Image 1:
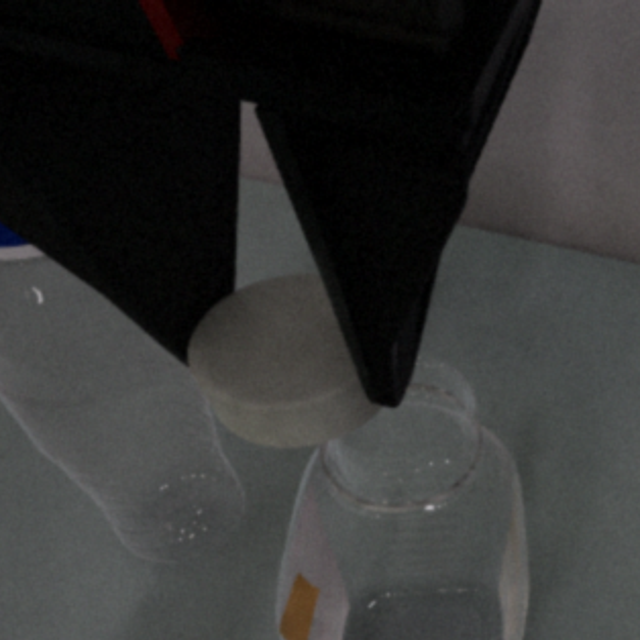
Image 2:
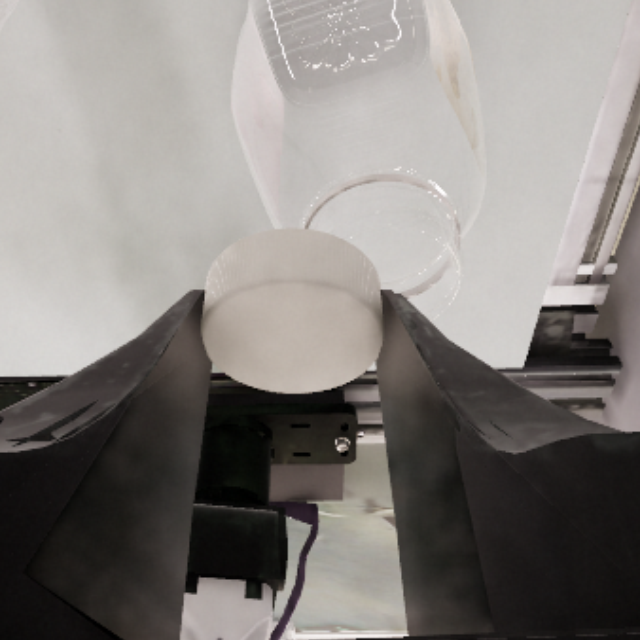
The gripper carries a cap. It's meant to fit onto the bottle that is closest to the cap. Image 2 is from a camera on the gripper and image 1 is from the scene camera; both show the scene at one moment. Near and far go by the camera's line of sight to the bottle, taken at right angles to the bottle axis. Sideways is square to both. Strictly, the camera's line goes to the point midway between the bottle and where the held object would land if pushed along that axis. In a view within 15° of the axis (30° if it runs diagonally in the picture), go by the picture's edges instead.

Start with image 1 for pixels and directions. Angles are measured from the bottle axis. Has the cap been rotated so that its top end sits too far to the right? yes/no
no
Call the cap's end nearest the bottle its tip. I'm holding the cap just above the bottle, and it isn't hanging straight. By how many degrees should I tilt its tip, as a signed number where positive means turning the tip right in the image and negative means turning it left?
-4°
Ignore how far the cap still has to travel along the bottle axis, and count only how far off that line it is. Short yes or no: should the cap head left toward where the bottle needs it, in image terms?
No
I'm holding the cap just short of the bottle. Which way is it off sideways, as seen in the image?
Left.
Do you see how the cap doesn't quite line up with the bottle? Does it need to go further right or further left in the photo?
It needs to go further right.
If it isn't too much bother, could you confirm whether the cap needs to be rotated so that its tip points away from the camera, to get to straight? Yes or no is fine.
No
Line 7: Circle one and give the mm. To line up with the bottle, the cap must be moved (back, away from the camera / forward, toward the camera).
Forward, toward the camera, 12.0 mm
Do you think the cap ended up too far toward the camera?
No
